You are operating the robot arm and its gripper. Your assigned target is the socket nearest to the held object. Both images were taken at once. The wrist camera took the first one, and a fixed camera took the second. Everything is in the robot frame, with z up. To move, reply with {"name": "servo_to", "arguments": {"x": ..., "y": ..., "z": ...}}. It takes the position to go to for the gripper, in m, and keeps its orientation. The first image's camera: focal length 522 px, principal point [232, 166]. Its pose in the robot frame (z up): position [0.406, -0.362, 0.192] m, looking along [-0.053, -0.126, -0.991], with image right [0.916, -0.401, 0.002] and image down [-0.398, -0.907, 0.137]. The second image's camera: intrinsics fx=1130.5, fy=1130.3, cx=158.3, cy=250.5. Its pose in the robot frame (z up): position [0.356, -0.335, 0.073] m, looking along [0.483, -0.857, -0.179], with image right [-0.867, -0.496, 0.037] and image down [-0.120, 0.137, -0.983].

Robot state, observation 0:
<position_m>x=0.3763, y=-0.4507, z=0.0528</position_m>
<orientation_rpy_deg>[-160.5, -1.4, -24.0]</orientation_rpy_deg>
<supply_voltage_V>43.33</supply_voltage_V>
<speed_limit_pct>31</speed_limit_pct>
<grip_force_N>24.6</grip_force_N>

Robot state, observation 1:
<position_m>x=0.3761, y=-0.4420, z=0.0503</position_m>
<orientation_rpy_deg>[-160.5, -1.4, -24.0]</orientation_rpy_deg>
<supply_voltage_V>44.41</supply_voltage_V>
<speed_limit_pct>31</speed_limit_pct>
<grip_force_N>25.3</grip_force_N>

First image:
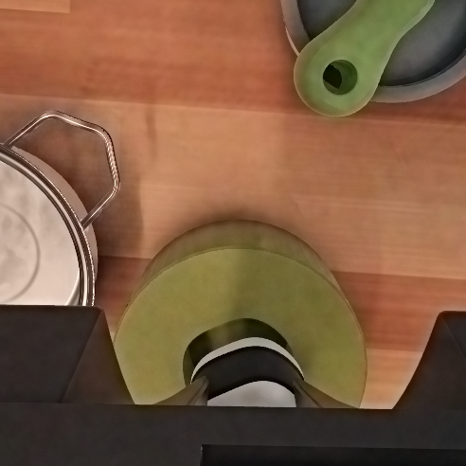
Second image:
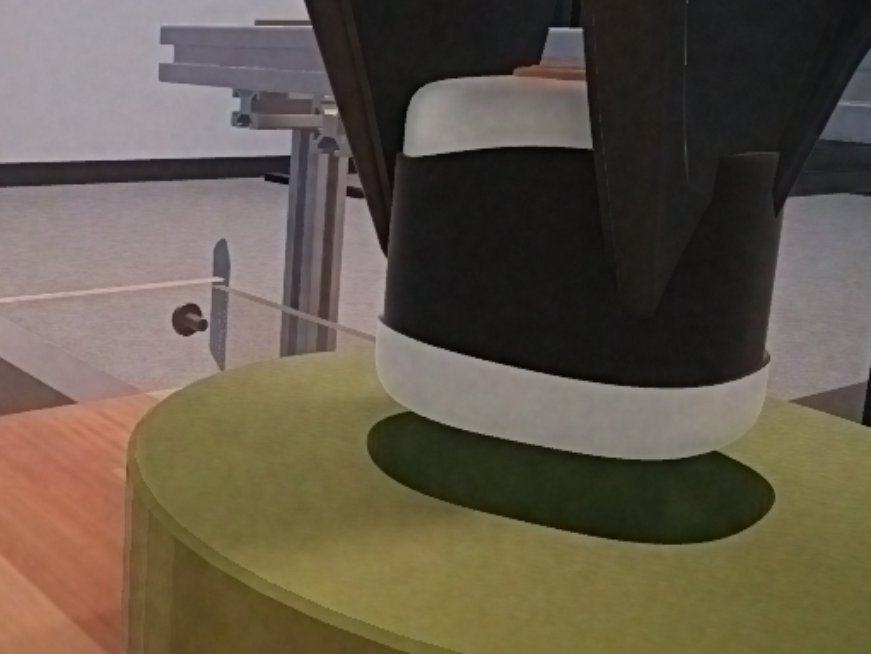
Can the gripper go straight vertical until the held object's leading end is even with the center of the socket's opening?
{"name": "servo_to", "arguments": {"x": 0.3761, "y": -0.4420, "z": 0.0457}}
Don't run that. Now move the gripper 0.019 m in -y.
{"name": "servo_to", "arguments": {"x": 0.3761, "y": -0.4610, "z": 0.0503}}
